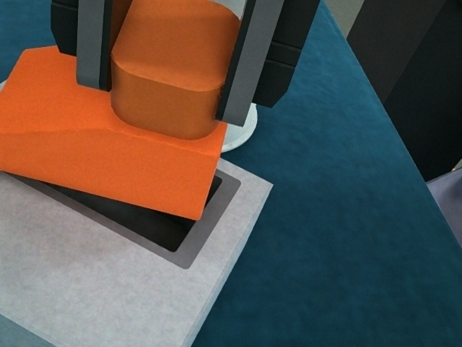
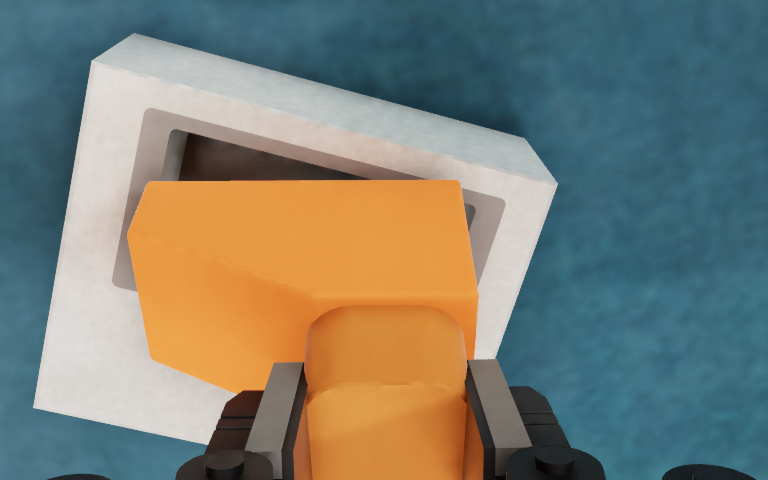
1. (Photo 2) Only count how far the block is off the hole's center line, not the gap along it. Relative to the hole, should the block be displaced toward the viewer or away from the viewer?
Away from the viewer
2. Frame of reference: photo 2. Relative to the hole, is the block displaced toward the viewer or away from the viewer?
Toward the viewer
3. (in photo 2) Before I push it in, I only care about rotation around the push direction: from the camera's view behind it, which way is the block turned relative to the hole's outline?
Counterclockwise
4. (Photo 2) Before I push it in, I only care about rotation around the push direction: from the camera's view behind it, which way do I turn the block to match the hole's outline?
Clockwise
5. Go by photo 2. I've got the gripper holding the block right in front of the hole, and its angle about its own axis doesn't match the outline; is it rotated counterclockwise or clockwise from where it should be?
It's rotated 16° counterclockwise from where it should be.
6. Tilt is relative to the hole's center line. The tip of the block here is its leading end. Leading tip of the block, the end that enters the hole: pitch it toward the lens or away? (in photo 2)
Away
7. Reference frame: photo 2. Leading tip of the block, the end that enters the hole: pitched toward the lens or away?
Toward the lens
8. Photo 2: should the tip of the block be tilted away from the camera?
yes
